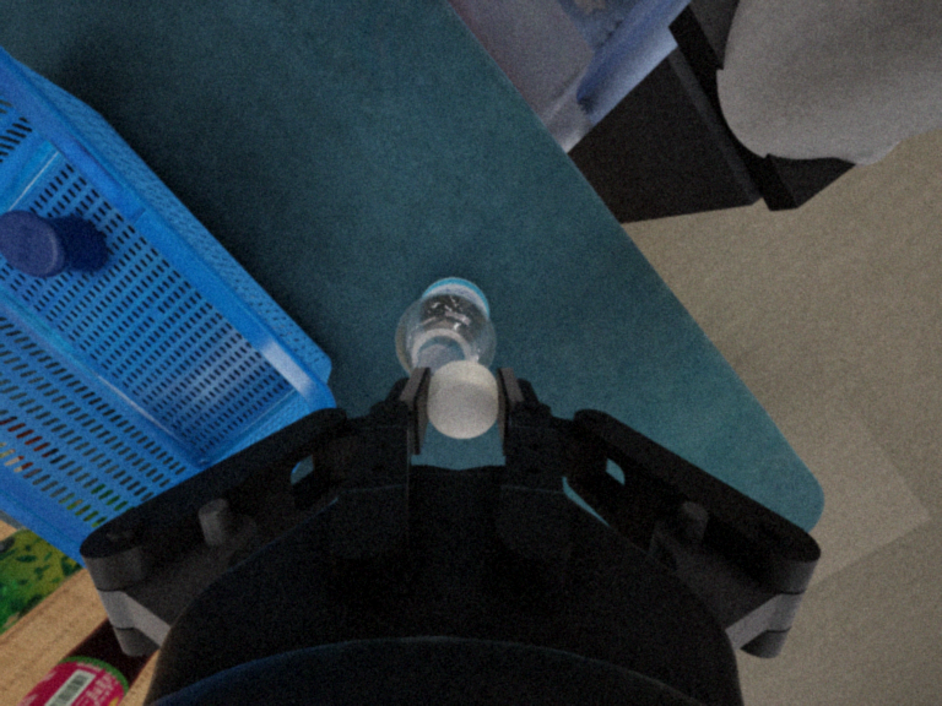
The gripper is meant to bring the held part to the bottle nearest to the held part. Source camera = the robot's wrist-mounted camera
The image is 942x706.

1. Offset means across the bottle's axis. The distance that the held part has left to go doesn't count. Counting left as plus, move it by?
13 mm

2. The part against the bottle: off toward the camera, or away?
away

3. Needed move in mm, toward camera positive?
4 mm

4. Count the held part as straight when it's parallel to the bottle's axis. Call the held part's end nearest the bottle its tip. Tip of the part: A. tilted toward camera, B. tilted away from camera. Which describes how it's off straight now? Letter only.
A

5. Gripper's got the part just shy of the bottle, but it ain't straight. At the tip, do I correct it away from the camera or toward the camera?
Away

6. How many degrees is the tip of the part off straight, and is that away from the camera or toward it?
7°, toward the camera
